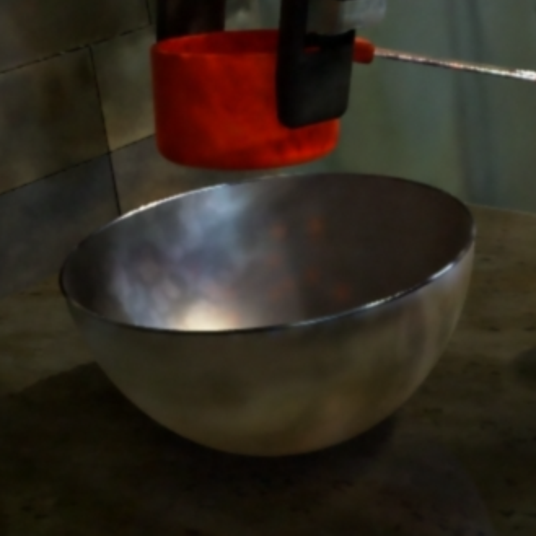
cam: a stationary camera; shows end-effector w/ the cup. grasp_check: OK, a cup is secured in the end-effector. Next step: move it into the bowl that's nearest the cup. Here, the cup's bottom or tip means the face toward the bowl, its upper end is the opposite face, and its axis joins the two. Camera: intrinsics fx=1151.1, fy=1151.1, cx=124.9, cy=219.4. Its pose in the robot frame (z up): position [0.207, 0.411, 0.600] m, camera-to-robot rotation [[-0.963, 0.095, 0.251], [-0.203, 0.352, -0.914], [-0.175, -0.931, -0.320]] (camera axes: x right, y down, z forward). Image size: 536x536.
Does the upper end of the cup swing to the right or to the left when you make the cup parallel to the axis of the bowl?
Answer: Left

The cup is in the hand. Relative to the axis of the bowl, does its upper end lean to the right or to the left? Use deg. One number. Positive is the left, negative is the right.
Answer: -6

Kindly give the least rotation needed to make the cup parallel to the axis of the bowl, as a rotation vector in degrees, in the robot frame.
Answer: [-4, 6, 0]

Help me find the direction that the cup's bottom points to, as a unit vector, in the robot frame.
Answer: [0.10, 0.08, -0.99]

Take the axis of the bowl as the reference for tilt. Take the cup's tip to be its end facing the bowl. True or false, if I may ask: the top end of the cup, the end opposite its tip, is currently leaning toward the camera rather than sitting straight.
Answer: False

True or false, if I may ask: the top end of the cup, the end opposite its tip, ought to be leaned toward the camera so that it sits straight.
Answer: True

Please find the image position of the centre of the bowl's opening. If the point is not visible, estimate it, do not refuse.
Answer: [261, 240]

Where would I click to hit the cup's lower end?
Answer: [247, 152]

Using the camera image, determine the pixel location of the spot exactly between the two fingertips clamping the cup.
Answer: [245, 99]

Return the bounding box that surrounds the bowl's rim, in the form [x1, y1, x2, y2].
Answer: [63, 173, 470, 330]

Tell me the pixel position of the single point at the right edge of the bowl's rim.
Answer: [466, 210]

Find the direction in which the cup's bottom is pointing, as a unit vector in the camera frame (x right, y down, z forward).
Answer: [0.06, 0.96, 0.27]

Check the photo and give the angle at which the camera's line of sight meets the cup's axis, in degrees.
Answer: 77

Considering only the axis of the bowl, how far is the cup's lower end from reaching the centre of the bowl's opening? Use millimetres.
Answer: 27.4 mm

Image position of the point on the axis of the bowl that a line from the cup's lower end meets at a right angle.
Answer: [248, 152]

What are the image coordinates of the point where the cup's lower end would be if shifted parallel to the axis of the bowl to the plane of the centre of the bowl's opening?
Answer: [260, 240]

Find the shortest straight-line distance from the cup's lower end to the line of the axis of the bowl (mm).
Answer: 0.3
